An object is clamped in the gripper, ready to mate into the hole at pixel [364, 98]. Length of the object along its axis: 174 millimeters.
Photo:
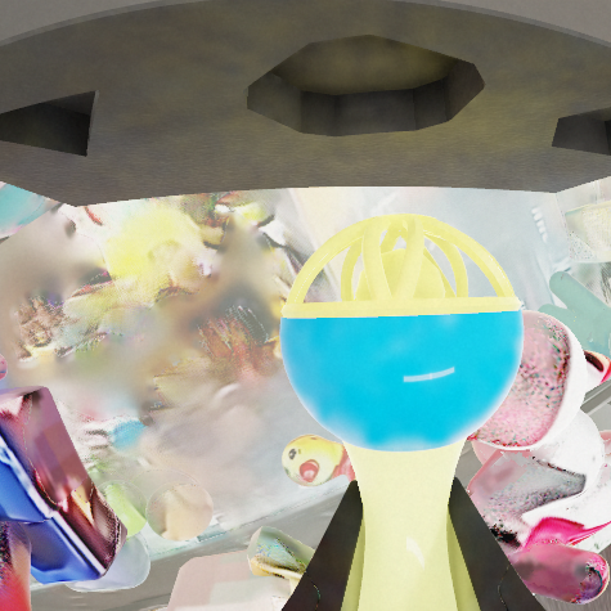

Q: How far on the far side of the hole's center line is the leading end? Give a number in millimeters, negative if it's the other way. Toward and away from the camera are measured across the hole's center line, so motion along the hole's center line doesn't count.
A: 27

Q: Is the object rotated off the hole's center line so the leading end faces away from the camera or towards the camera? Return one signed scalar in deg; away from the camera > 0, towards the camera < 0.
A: 4

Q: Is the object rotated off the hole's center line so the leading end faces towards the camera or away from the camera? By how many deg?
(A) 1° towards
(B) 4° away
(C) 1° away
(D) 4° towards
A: B

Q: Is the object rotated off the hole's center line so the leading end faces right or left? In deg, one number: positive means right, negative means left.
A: 1

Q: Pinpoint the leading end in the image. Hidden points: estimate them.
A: (397, 216)

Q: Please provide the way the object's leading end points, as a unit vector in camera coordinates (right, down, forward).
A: [-0.03, -1.00, 0.01]

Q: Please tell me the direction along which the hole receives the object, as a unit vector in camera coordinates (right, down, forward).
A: [-0.05, -1.00, -0.06]

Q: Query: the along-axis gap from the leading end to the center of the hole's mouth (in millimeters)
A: 23

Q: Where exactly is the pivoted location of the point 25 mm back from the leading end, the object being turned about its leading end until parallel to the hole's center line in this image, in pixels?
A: (401, 309)

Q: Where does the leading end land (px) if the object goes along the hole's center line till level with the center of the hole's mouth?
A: (393, 136)

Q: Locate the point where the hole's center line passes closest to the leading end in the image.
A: (368, 198)
